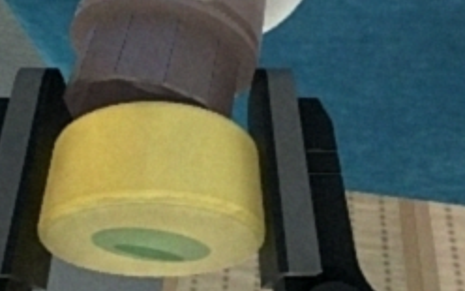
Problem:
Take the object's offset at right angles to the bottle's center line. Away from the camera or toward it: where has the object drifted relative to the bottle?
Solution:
Away from it
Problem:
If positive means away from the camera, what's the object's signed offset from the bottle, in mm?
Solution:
+2.9 mm
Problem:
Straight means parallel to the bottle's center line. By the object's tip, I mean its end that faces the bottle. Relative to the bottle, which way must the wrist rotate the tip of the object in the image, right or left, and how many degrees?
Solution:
Right, 9 degrees
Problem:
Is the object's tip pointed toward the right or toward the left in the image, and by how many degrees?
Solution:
Toward the left, 9°
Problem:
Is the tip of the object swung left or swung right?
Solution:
It's swung left.
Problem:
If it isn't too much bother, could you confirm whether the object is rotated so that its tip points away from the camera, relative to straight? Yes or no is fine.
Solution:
Yes
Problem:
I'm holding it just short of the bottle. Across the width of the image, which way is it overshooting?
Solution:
To the right.
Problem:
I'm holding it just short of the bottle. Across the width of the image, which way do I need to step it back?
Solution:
To the left.
